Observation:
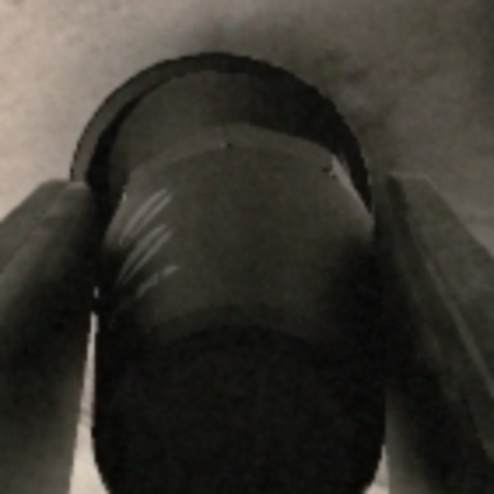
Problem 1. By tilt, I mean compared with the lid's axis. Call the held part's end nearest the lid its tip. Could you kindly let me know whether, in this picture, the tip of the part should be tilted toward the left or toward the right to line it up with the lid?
The tip should be tilted toward the right.
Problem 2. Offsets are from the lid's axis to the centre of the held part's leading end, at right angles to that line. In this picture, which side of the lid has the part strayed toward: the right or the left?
It has strayed toward the right.
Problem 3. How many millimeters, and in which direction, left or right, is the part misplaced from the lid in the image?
4.1 mm, right
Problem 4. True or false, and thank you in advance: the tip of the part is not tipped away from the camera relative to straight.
True
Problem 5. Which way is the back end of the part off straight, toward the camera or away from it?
Away from the camera, by 3°.
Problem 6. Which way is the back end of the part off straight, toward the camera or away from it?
Away from the camera, by 3°.
